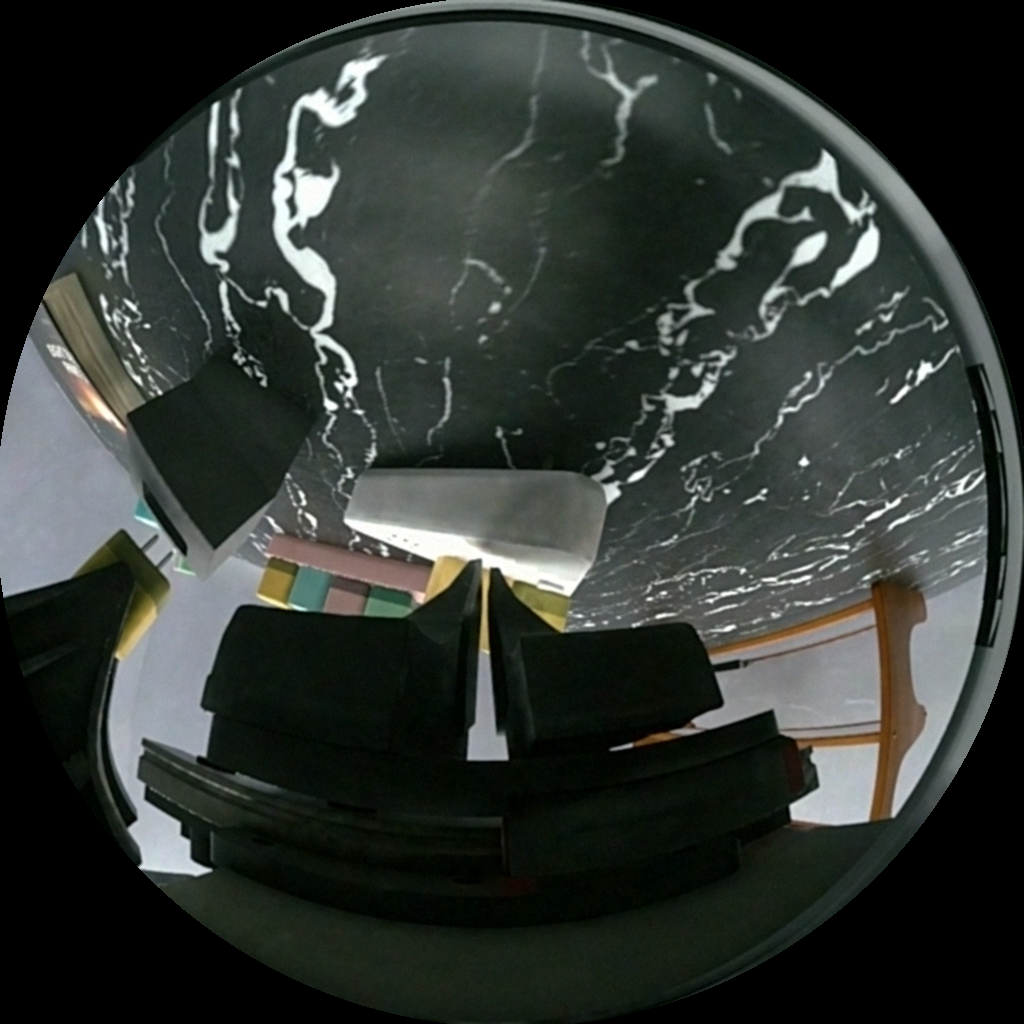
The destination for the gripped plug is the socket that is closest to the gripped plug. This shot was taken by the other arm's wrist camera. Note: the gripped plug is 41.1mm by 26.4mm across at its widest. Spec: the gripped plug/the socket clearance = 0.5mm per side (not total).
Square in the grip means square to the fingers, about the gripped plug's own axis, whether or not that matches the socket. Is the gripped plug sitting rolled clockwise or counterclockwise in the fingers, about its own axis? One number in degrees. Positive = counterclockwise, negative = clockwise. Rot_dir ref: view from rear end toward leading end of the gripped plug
8

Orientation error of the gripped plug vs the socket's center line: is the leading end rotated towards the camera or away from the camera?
Away

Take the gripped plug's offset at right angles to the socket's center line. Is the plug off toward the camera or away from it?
away

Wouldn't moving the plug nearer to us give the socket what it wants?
Yes

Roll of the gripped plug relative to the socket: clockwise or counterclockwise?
Counterclockwise

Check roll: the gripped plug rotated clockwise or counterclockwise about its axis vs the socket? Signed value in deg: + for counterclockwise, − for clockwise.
6

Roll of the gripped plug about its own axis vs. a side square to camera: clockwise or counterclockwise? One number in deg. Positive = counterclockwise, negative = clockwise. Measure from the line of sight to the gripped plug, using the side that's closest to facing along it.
19
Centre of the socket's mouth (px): (163, 520)
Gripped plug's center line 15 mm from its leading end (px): (147, 562)
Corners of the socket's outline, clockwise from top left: (141, 476), (188, 544), (186, 559), (143, 498)
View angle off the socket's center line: 78 degrees
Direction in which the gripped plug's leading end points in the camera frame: [0.10, -0.54, 0.83]
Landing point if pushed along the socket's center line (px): (170, 539)
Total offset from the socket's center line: 15.4 mm
